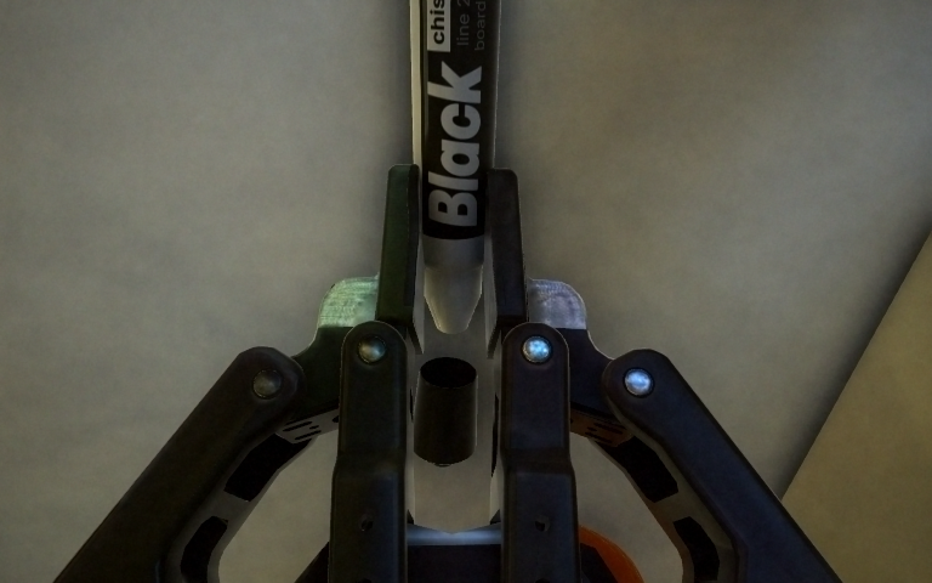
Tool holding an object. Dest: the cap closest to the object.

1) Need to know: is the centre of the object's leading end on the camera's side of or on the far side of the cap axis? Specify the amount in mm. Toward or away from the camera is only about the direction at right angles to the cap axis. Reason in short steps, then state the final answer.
Leading end at (452, 325), cap at (448, 372)
Gap along the axis ≈ 14.5 mm
Pushed straight in, it lands at (448, 373)
Its miss has a component of 0.9 px towards the camera
Scale that way ≈ 2.09 px/mm
Offset = 0.9 / 2.09 = 0.4 mm
Answer: camera's side, 0.4 mm

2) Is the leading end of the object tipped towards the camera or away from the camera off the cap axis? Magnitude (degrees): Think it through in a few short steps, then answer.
If it were straight, the object would be seen about 61° from end-on
It's seen about 58° from end-on
Its tail end leans 61 - 58 = 3° towards the camera, so its leading end points away from the camera
Answer: away, 3 degrees
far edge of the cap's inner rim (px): (449, 357)
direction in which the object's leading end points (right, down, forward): [-0.02, 0.87, 0.49]
